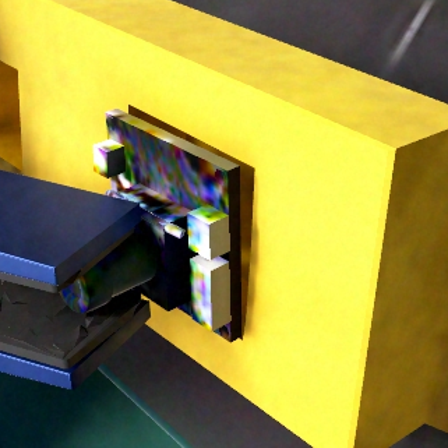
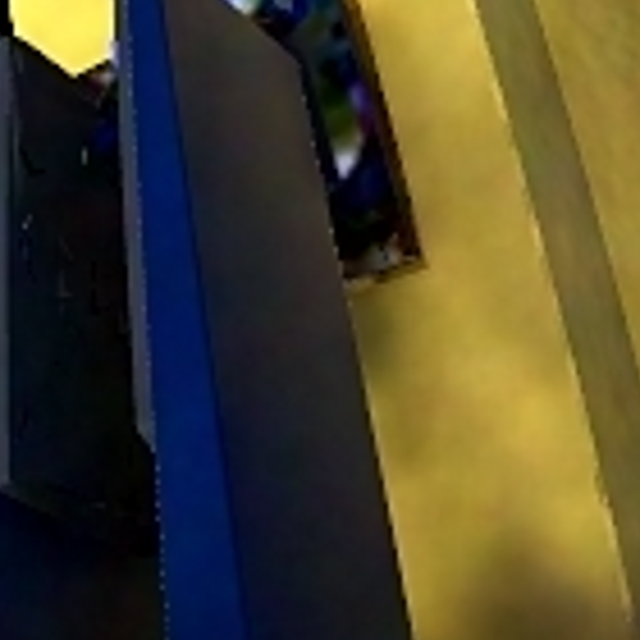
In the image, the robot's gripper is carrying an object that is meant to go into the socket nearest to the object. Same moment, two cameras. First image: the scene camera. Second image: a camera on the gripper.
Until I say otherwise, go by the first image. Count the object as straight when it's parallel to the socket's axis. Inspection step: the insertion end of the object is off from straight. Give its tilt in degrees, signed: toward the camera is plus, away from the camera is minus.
2°
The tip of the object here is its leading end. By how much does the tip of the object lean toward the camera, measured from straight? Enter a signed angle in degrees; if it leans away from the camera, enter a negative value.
2°
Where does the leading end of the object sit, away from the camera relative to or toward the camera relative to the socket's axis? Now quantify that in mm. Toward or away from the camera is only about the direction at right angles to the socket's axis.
toward, 0.2 mm
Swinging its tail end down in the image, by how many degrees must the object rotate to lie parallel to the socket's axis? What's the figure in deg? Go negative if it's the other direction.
-2
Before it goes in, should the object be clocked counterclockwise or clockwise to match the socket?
clockwise
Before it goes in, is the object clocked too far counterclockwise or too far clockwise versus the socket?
counterclockwise
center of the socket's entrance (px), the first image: (185, 220)
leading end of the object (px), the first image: (178, 220)
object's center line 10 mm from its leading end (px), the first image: (138, 237)
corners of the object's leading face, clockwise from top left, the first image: (117, 108), (239, 165), (241, 336), (128, 264)
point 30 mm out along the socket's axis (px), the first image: (60, 266)
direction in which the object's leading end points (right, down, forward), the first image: [0.74, -0.32, 0.59]
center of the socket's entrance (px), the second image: (253, 161)
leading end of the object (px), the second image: (242, 162)
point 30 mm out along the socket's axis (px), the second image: (99, 132)
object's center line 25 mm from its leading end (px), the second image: (125, 135)
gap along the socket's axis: 1.7 mm
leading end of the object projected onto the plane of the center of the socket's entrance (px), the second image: (250, 163)
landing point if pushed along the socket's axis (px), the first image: (184, 217)
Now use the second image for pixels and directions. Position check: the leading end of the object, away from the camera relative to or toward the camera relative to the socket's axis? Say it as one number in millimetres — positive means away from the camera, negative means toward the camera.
+0.4
